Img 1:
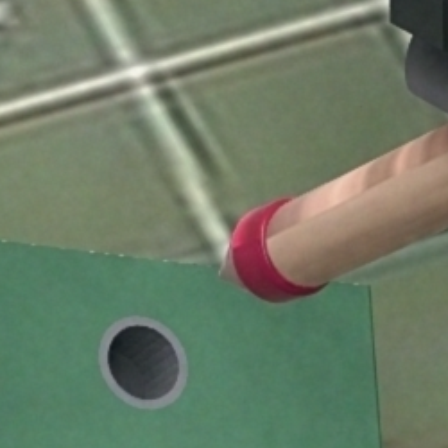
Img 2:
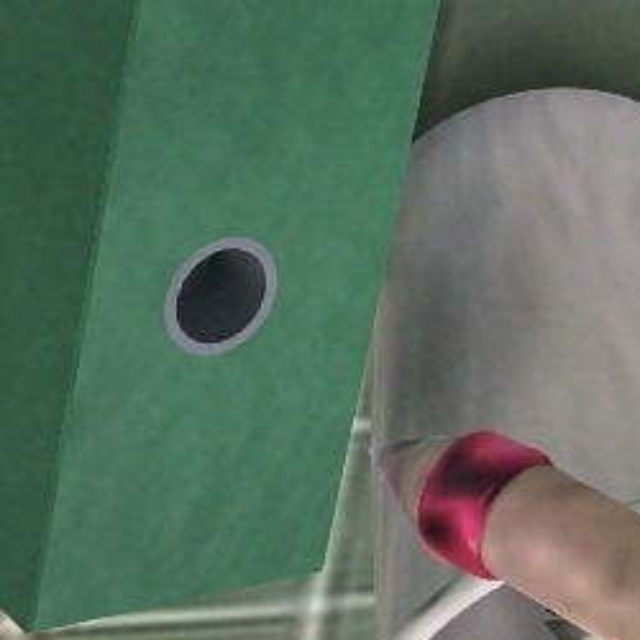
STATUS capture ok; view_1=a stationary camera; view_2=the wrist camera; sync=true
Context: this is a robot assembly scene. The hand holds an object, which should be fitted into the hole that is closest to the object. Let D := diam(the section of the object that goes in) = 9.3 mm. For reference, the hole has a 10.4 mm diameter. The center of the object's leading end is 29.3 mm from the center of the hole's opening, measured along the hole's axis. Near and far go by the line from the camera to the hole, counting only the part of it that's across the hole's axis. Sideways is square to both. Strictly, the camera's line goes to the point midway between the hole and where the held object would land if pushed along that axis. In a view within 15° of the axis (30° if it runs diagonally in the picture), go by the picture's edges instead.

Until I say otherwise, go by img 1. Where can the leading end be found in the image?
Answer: (222, 276)
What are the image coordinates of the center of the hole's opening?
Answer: (143, 362)
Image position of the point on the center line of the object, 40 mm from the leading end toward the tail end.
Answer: (390, 200)
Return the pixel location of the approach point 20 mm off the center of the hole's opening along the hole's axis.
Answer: (210, 314)
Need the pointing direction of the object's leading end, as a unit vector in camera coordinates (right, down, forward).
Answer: [-0.49, 0.19, 0.85]
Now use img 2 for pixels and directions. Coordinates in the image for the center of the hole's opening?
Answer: (221, 296)
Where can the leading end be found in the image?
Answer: (372, 447)
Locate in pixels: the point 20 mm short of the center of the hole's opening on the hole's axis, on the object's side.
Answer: (335, 375)
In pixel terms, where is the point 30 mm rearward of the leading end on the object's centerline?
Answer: (614, 580)
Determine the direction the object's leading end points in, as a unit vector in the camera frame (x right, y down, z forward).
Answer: [-0.79, -0.29, 0.55]
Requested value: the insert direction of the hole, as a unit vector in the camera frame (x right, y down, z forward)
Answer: [-0.71, -0.32, 0.63]
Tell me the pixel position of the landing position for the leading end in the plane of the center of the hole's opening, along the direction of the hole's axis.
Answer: (202, 324)
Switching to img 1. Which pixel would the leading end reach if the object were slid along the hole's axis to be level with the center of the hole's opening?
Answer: (122, 348)
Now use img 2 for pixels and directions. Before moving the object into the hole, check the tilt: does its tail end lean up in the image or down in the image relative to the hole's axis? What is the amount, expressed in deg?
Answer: up, 5 degrees
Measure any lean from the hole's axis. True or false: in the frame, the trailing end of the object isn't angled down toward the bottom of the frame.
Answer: True
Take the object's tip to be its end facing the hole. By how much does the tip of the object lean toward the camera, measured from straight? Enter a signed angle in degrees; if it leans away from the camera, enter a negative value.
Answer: 4°
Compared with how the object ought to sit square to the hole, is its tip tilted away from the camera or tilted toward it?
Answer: Toward it
